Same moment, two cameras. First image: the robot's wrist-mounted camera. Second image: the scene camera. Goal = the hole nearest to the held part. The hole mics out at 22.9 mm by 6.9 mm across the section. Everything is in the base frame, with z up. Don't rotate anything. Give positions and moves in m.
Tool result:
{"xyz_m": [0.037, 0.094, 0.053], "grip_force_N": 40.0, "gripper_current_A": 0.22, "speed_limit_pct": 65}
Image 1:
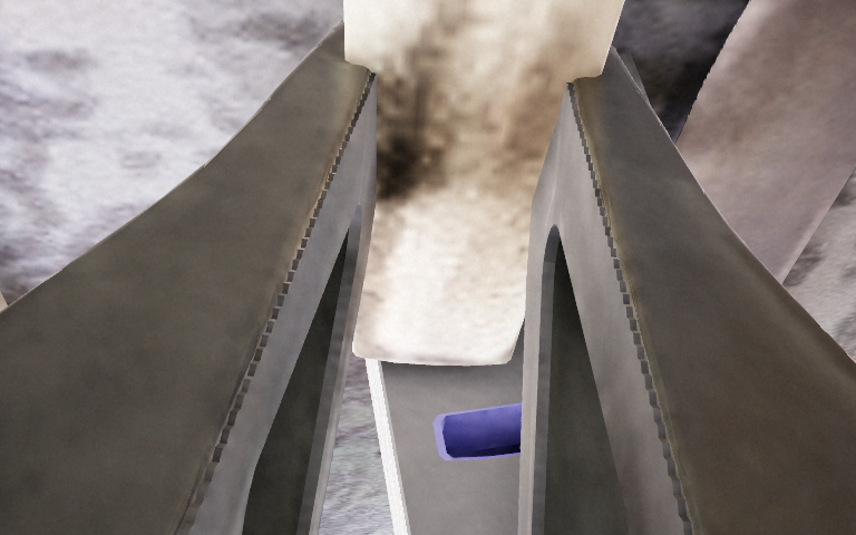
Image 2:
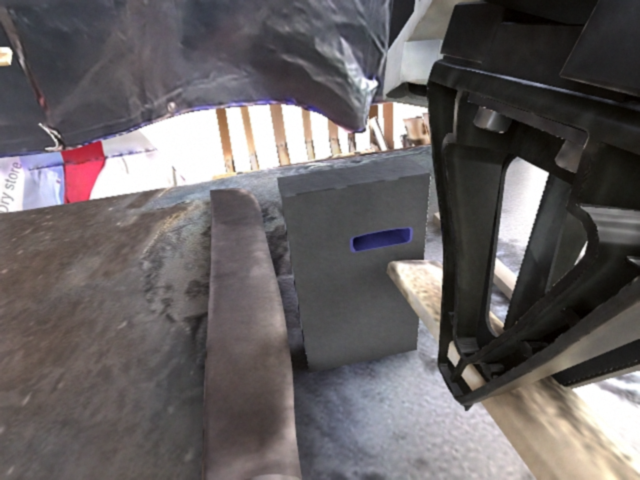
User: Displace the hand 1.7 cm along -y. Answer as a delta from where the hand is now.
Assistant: [0.000, -0.017, 0.000]
